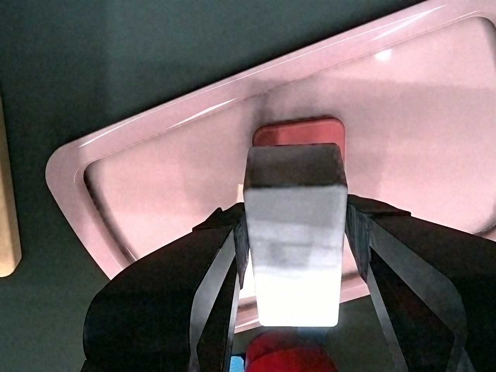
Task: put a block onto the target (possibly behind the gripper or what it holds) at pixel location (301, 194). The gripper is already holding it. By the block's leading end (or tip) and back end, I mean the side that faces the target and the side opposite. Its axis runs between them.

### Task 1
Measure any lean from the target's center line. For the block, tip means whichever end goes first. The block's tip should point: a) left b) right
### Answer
a
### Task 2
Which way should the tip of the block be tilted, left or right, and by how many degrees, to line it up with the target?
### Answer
Left, 8 degrees
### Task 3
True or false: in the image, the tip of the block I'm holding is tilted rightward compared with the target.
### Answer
True
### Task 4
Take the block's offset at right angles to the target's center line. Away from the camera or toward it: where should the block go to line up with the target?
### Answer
Away from it
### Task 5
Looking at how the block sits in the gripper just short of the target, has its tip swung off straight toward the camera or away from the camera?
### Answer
Its tip has swung 3° toward the camera.
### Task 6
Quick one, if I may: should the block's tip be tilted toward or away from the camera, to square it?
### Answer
Away
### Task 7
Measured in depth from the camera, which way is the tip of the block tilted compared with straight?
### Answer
Toward the camera
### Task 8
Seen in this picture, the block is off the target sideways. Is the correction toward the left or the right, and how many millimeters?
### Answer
Toward the right, 5.6 mm
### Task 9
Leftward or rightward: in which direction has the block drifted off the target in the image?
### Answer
Leftward
